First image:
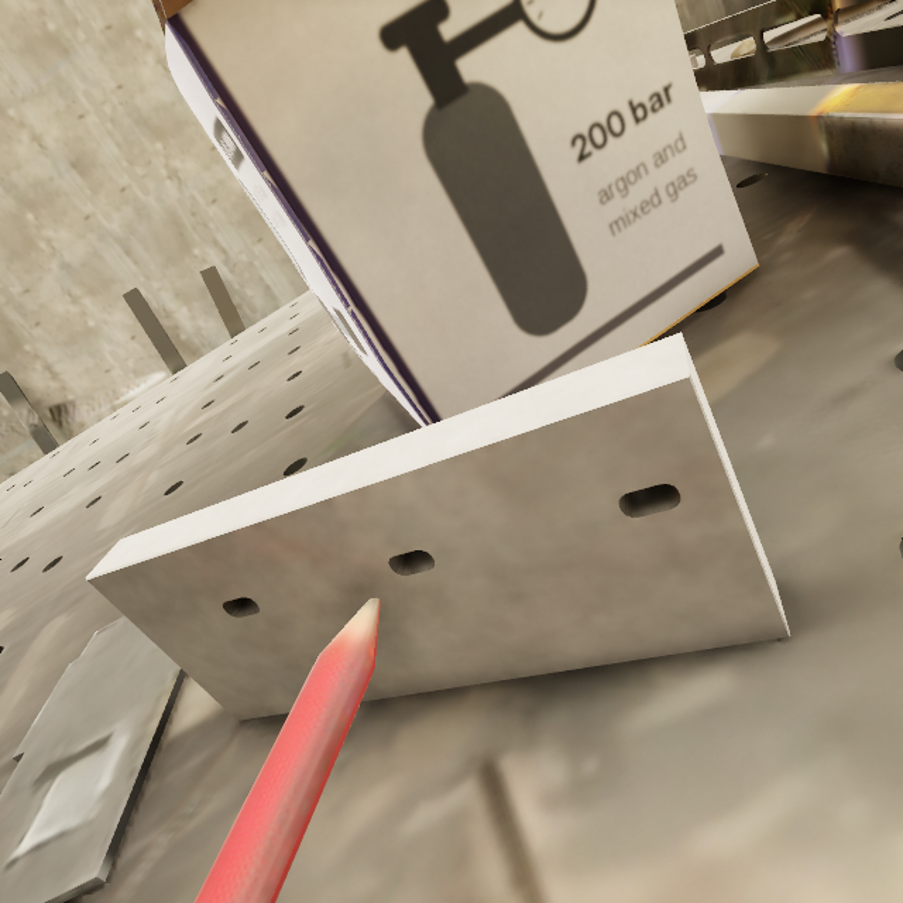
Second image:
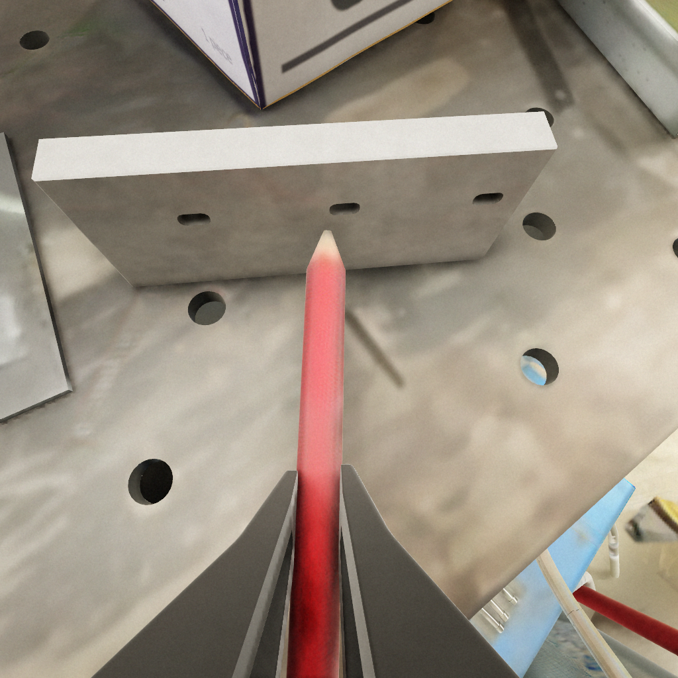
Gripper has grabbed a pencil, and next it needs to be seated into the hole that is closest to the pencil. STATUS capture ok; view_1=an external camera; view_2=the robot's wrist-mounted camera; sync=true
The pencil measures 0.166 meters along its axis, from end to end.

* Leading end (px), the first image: (375, 600)
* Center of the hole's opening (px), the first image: (411, 563)
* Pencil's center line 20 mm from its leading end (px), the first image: (334, 687)
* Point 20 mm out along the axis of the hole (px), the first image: (384, 638)
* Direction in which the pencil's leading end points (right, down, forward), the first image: [0.29, -0.64, 0.71]
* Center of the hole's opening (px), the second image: (344, 209)
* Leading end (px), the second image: (327, 231)
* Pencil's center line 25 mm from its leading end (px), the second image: (325, 298)
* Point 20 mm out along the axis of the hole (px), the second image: (351, 258)
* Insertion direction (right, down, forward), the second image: [-0.11, -0.93, 0.35]
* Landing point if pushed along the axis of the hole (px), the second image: (325, 211)
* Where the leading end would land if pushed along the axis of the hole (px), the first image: (386, 571)
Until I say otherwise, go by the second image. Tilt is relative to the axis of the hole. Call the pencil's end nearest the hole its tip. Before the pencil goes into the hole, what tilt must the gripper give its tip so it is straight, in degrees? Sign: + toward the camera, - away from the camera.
-2°
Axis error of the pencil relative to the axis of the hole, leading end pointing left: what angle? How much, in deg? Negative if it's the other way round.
-8
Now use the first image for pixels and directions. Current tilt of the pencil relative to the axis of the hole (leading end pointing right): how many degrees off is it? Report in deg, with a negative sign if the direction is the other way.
3
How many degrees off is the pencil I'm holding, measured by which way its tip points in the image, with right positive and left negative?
3°
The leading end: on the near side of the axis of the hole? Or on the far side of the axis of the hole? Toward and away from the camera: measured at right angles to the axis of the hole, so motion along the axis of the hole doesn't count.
Far side
